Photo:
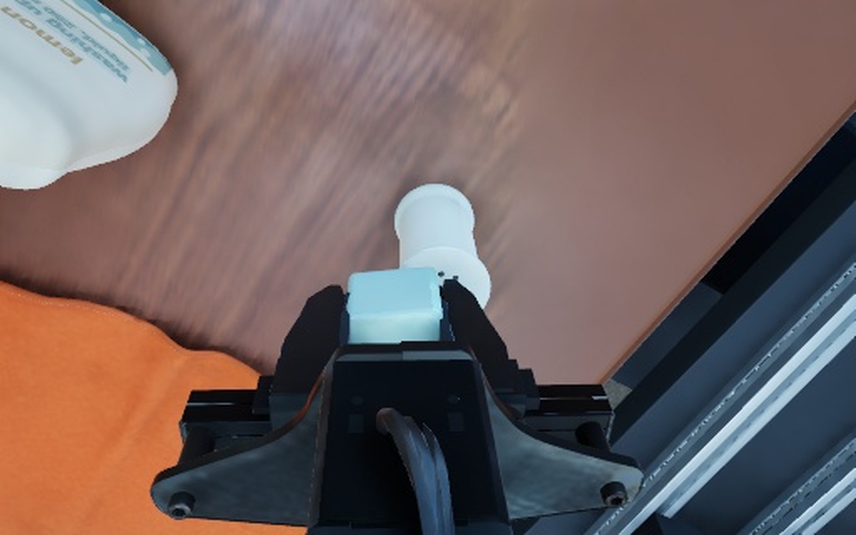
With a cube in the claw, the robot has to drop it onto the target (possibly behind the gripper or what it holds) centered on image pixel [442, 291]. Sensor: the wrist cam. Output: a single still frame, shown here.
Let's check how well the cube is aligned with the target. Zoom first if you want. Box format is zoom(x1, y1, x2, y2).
zoom(220, 140, 550, 470)
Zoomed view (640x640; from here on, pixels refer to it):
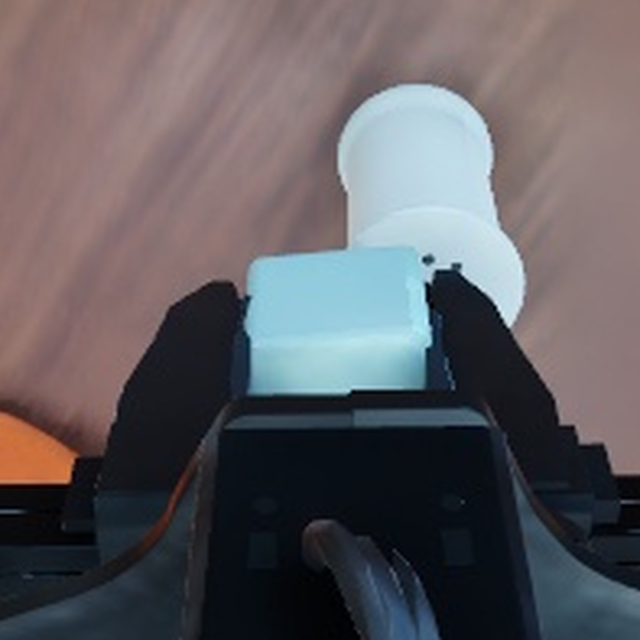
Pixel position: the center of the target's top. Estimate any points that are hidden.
x=430, y=293
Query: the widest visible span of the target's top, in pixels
191
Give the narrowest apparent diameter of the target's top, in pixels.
161
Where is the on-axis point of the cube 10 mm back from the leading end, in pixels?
x=341, y=355
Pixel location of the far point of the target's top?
x=433, y=371
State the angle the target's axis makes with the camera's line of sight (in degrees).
32
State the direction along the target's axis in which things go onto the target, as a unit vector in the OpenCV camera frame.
[-0.04, -0.50, 0.87]
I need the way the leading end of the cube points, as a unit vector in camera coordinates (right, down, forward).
[-0.06, -0.49, 0.87]
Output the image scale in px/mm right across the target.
6.4
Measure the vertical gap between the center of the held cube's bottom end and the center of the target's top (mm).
6.7
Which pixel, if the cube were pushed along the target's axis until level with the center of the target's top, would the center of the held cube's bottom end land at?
x=340, y=294
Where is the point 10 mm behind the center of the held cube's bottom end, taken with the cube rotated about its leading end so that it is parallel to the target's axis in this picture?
x=340, y=355
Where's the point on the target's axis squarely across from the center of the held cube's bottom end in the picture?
x=432, y=316
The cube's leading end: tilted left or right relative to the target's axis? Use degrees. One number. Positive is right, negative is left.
-1
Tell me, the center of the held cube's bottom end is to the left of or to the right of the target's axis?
left
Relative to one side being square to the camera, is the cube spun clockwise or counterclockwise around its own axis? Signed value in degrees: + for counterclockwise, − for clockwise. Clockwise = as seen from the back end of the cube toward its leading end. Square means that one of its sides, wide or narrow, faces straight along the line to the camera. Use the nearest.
4
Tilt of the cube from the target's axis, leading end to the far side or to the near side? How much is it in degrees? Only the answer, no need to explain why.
1 degree to the far side
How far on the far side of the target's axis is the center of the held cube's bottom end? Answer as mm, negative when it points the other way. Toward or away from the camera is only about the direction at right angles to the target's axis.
-0.7
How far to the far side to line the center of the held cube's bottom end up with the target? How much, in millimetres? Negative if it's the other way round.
0.7
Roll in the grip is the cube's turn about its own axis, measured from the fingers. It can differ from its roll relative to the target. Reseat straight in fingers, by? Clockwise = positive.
+6°
